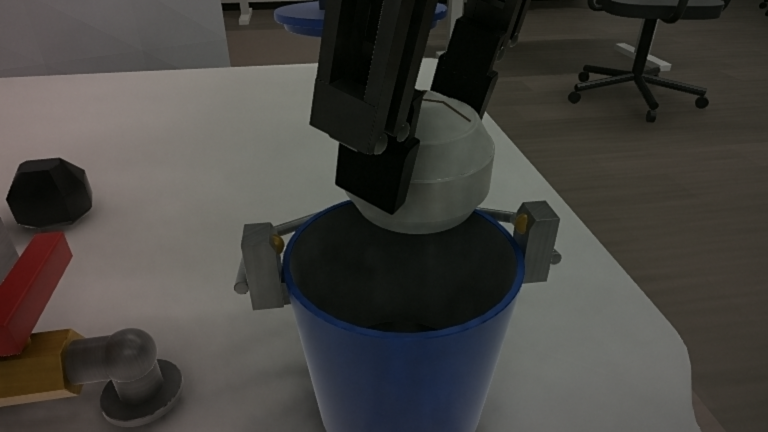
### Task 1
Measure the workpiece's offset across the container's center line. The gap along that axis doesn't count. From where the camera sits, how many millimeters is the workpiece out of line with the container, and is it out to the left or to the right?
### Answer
3 mm, to the right
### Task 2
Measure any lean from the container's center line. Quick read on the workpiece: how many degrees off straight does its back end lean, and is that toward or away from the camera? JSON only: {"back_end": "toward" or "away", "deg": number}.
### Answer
{"back_end": "toward", "deg": 3.3}
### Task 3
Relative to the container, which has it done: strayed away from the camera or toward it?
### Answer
away
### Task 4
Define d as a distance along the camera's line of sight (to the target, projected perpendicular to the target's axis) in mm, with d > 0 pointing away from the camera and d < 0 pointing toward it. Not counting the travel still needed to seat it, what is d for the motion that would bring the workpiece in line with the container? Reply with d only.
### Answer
-25
